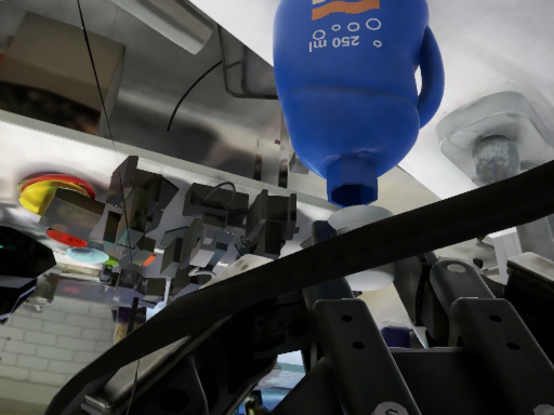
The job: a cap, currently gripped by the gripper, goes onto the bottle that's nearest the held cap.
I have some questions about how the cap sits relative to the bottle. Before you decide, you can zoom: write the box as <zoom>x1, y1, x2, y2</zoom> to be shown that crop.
<zoom>290, 150, 430, 290</zoom>
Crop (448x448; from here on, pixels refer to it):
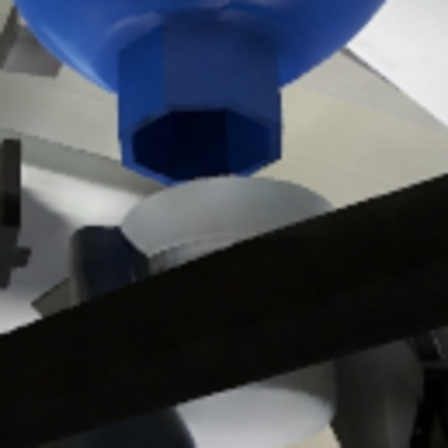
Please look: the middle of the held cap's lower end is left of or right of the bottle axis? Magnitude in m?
right, 0.0026 m
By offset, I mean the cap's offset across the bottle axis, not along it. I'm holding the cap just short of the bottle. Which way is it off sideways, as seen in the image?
Right.
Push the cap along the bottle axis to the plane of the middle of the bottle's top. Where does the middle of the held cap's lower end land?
[223, 153]
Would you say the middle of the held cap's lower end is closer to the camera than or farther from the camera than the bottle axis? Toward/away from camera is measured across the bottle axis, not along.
farther
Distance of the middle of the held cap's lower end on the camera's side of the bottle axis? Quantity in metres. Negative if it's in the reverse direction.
-0.0018
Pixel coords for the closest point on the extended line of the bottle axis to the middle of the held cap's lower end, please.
[204, 222]
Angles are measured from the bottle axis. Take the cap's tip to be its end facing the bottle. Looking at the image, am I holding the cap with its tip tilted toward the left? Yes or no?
Yes
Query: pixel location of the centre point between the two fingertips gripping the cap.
[221, 294]
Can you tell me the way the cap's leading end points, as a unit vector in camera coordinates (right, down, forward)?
[0.01, -0.86, 0.51]
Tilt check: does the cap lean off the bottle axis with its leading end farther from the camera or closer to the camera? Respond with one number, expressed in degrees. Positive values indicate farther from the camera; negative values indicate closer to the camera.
1
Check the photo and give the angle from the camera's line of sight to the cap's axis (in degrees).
61°
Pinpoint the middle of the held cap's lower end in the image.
[227, 229]
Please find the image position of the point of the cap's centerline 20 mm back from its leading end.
[243, 392]
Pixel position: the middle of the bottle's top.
[200, 146]
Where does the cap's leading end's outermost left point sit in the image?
[116, 237]
